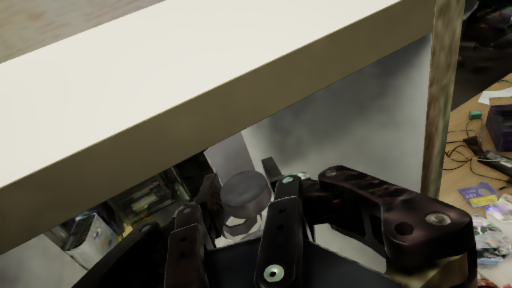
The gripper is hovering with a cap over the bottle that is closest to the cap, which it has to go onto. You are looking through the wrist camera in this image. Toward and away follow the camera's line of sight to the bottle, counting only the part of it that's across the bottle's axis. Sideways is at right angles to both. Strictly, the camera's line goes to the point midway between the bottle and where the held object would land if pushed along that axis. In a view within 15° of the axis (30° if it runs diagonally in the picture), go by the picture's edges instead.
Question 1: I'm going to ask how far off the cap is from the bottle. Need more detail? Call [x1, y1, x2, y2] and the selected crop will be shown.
[200, 140, 330, 270]
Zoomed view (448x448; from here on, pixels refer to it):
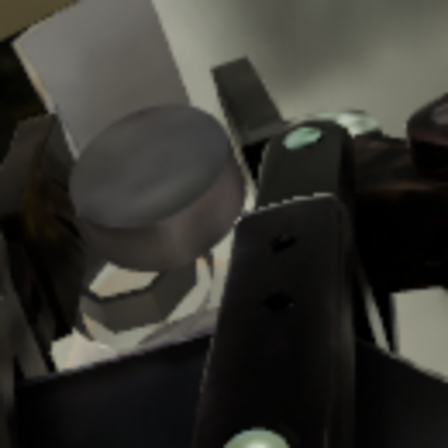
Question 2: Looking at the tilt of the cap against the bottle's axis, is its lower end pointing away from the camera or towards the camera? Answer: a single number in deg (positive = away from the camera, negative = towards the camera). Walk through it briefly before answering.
If it were straight, the cap would be seen about 46° from end-on
It's seen about 46° from end-on
Its upper end leans 46 - 46 = 0°
Final answer: 0
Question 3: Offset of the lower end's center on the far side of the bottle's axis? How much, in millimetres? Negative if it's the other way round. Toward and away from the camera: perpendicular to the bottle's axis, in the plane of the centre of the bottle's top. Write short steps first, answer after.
Lower end at [168, 206], bottle at [123, 248]
Gap along the axis ≈ 3.1 mm
Pushed straight on, it lands at [173, 218]
Its miss has a component of 5.2 px away from the camera
Scale that way ≈ 4.21 px/mm
Offset = 5.2 / 4.21 = 1.2 mm
Final answer: 1.2
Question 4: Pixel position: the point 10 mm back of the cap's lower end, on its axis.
[149, 165]
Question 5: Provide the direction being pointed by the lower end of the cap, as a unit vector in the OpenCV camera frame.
[0.29, 0.78, 0.56]
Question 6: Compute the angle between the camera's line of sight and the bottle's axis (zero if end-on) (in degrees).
45
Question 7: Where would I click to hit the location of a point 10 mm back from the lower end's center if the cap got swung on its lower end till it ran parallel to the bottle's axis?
[150, 165]
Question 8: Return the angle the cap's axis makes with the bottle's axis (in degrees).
1
